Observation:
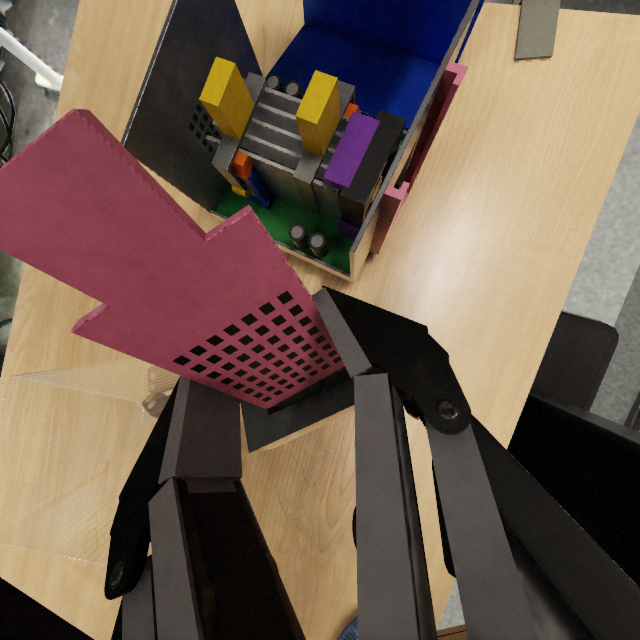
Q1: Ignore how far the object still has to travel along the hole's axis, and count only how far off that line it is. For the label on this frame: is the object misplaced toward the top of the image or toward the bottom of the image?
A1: Top
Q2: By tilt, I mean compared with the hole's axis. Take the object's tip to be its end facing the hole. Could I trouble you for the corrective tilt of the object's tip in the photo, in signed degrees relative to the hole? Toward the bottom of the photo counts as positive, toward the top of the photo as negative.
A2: -8°
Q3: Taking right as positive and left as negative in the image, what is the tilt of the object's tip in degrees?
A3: 13°
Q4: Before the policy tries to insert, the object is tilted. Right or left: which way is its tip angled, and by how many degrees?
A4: Right, 13 degrees
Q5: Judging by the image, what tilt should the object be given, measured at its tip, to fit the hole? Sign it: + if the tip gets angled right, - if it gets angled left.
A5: -13°
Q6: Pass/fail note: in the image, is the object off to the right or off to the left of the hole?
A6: Off to the right
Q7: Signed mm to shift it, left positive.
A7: 4.7 mm
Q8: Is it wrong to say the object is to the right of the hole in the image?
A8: No
